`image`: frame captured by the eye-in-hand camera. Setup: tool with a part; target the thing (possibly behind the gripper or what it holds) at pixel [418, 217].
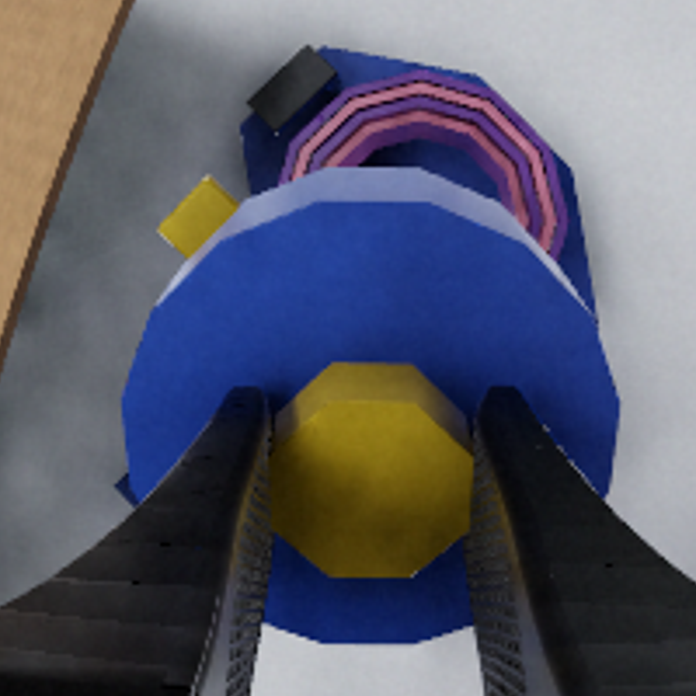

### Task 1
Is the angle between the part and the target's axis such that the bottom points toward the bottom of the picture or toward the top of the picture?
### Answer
Up
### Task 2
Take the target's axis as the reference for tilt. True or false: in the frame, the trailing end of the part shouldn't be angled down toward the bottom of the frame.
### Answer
True
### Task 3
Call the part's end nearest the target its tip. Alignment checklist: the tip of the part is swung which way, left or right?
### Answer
left
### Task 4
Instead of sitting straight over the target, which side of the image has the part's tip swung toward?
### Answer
Left
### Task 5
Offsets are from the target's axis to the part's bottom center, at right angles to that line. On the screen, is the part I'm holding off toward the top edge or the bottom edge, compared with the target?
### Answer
bottom
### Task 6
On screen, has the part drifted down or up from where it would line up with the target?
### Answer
Down
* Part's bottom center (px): (370, 377)
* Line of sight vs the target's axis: 4°
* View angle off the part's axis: 22°
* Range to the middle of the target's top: 19.5 cm
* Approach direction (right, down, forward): [0.03, -0.04, 1.00]
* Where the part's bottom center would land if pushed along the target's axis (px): (380, 357)
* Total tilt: 17°
